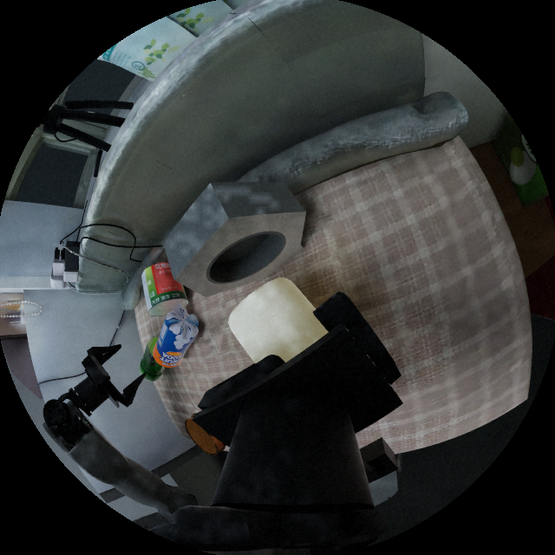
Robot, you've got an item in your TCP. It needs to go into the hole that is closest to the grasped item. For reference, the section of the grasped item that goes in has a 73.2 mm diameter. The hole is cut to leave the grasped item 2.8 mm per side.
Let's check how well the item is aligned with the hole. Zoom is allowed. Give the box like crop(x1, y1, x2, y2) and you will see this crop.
crop(140, 210, 320, 390)
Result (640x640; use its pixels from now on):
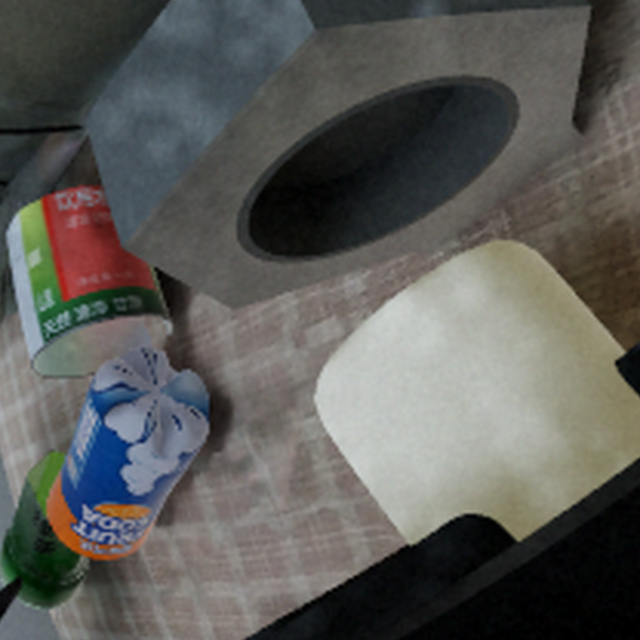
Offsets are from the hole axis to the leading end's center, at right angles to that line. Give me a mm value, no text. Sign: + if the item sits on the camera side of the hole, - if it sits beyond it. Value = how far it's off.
-6.4
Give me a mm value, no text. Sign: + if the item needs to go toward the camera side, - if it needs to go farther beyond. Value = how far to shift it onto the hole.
6.4
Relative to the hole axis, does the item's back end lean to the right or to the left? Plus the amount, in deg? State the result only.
Right, 9.5 degrees
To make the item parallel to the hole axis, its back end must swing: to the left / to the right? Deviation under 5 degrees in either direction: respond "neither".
Left
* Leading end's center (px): (415, 318)
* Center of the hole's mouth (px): (383, 180)
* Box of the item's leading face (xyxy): [313, 236, 511, 392]
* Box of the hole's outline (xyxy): [248, 84, 508, 257]
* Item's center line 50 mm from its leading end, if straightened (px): (506, 485)
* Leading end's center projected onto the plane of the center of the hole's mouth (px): (356, 204)
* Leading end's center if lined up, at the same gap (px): (445, 296)
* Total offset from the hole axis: 11.5 mm
